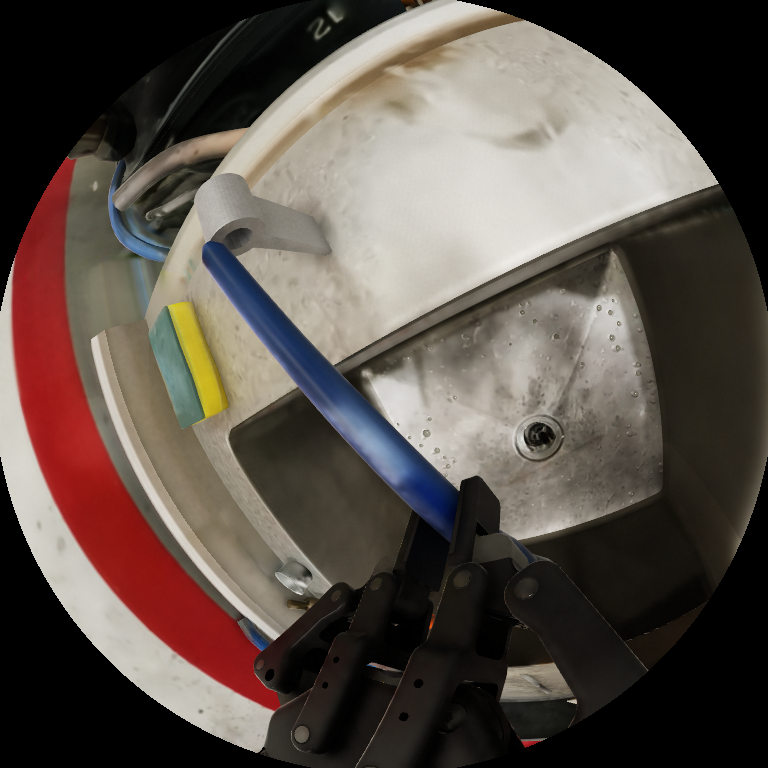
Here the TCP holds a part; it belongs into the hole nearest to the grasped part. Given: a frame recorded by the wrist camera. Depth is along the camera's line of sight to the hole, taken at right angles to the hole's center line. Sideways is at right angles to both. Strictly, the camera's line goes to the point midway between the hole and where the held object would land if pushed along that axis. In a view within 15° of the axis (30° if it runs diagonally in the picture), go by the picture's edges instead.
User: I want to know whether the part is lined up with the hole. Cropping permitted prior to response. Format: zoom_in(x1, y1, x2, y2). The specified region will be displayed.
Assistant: zoom_in(130, 200, 290, 360)
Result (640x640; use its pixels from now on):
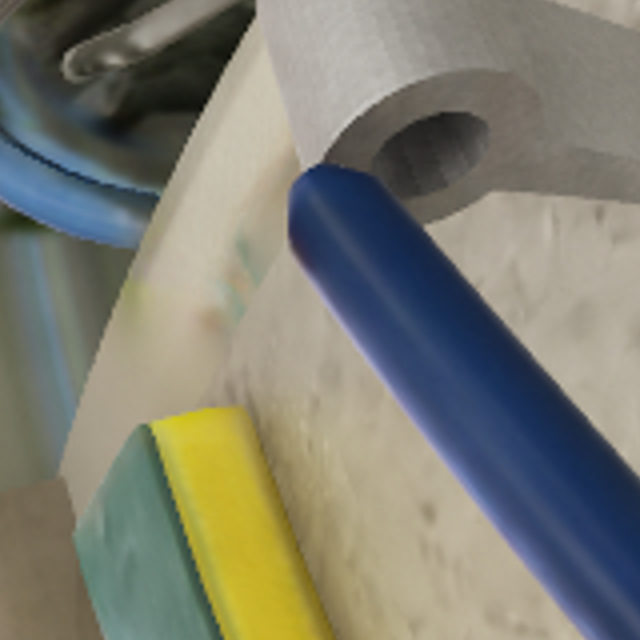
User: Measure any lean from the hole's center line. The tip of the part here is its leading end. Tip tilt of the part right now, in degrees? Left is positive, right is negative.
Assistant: +14°
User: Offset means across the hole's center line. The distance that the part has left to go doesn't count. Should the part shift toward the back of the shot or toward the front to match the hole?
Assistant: Toward the back
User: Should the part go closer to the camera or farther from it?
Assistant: Farther
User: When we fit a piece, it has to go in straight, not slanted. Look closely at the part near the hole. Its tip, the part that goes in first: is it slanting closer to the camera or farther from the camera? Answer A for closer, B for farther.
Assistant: A
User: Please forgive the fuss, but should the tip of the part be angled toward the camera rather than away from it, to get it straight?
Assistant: No
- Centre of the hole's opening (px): (430, 156)
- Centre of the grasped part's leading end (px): (312, 185)
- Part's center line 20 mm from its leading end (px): (430, 335)
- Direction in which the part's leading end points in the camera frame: [-0.65, -0.74, -0.19]
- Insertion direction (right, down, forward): [-0.47, -0.88, -0.09]
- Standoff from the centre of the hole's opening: 2 mm
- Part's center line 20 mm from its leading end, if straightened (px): (377, 366)
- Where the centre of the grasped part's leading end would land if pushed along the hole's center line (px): (305, 166)
